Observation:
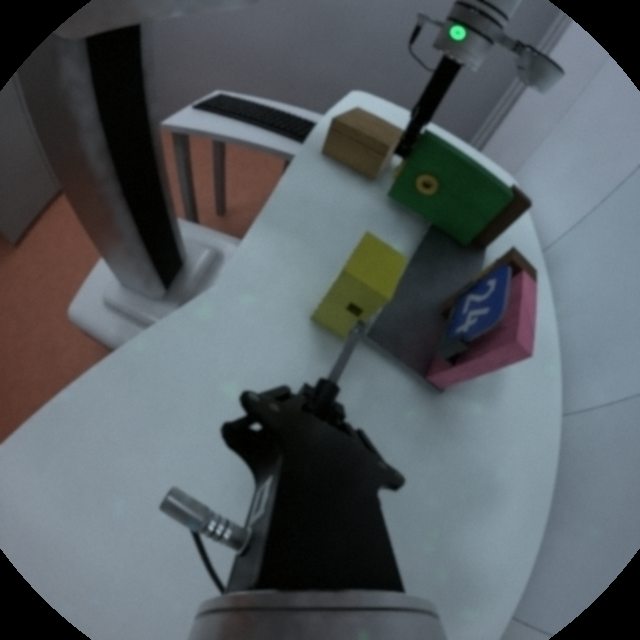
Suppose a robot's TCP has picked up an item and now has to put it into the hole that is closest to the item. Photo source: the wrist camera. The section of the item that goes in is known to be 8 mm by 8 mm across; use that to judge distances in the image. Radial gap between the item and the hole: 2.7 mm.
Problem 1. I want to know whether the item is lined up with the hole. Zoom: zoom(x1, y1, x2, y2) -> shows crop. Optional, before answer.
zoom(310, 270, 410, 370)
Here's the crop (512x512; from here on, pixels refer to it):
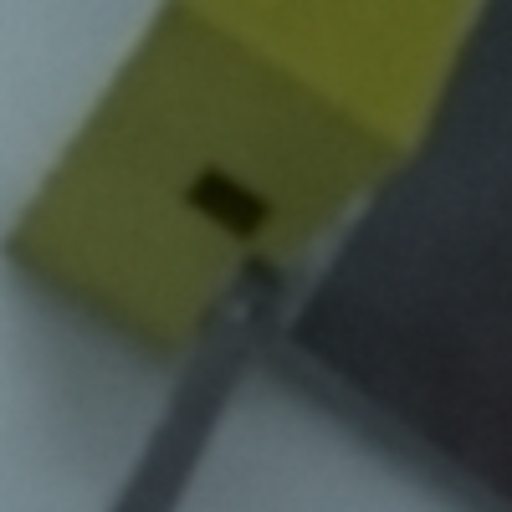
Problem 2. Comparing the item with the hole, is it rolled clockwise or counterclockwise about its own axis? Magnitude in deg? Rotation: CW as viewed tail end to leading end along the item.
Unclear from this view: somewhere between 39° clockwise and 5° counterclockwise. A closer look or another angle would help.
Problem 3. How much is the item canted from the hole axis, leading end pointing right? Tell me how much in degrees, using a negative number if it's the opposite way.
0
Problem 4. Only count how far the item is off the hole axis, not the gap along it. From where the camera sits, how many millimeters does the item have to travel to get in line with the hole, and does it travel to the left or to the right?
8.6 mm, to the left
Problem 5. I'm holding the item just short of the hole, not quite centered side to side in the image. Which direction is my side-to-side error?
Rightward.
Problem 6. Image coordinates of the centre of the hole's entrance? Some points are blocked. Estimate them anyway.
(229, 205)
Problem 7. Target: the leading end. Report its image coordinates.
(261, 264)
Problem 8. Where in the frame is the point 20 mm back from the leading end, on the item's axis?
(210, 367)
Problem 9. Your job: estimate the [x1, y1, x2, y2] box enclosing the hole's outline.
[178, 164, 282, 243]
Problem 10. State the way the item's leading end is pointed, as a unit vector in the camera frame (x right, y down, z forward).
[0.45, -0.75, 0.48]
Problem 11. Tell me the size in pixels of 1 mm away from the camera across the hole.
3.4
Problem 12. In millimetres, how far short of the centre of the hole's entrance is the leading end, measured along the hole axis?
7.3 mm
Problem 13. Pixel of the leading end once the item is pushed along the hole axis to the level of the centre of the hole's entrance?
(279, 228)
